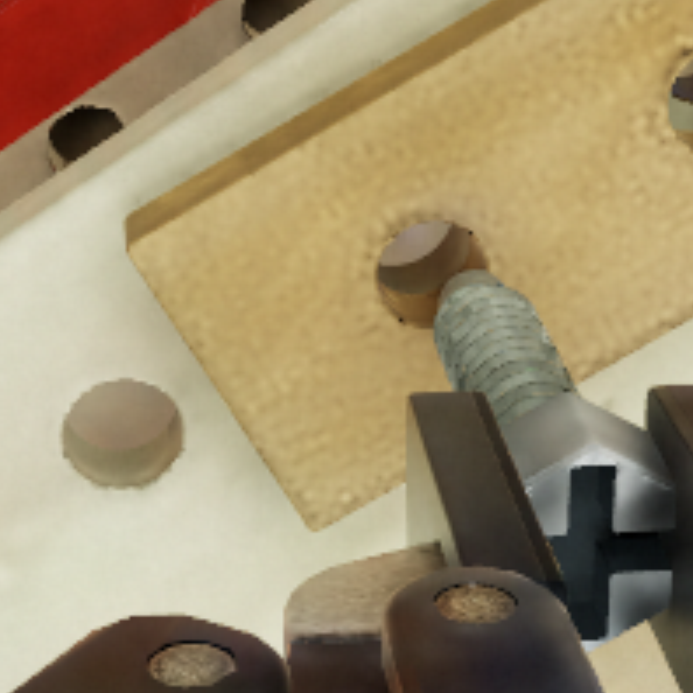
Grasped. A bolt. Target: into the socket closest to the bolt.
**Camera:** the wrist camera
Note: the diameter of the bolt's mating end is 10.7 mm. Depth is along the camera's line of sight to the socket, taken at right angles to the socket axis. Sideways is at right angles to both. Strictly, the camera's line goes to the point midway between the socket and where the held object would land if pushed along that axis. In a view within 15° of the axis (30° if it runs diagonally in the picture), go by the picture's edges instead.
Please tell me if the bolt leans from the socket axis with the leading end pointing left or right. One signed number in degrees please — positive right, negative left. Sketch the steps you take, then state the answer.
Leading end at (471, 299)
50 mm back along its center line: (585, 546)
If it were straight, that would be at (601, 535)
The difference has a component of 19.5 px left
At about 12.14 px/mm, that's 19.5 / 12.14 = 1.6 mm
Its back end leans asin(1.6 / 50) = 2° that way, so its leading end points right
Answer: 2
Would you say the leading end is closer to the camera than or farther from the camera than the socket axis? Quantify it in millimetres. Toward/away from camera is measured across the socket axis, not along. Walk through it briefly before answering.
Leading end at (471, 299), socket at (432, 274)
Gap along the axis ≈ 5.4 mm
Pushed straight in, it lands at (461, 279)
Its miss has a component of 17.9 px farther from the camera
Scale that way ≈ 8.34 px/mm
Offset = 17.9 / 8.34 = 2.1 mm
Answer: Farther, 2.1 mm
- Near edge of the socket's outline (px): (407, 229)
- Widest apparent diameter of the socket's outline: 111 px
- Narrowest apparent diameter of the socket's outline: 101 px
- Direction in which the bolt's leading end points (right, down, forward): [-0.08, -0.30, 0.95]
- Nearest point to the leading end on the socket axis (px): (442, 294)
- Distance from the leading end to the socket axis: 3.3 mm
